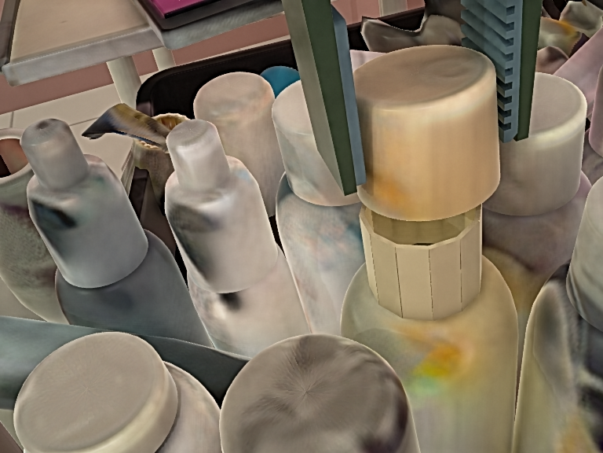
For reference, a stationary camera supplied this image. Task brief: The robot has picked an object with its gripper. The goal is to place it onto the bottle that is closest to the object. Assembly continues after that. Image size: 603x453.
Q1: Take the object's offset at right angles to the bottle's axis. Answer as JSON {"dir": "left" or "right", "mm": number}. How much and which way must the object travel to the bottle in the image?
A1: {"dir": "left", "mm": 2.4}
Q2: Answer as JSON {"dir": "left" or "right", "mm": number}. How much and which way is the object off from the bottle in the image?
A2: {"dir": "right", "mm": 2.4}
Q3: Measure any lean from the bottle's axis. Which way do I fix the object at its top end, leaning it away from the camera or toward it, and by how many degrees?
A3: Toward the camera, 6.7°
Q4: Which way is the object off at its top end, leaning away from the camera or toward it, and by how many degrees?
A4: Away from the camera, 6.7°
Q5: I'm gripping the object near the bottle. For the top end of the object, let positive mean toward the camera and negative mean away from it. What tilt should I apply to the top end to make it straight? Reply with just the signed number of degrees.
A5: 6.7
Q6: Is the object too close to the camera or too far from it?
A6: Too far
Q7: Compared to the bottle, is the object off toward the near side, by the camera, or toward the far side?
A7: Toward the far side, 6.0 mm.
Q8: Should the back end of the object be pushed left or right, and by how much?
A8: Right, 2.3°
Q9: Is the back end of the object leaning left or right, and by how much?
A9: Left, 2.3°
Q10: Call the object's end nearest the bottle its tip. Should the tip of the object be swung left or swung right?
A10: It should be swung left.
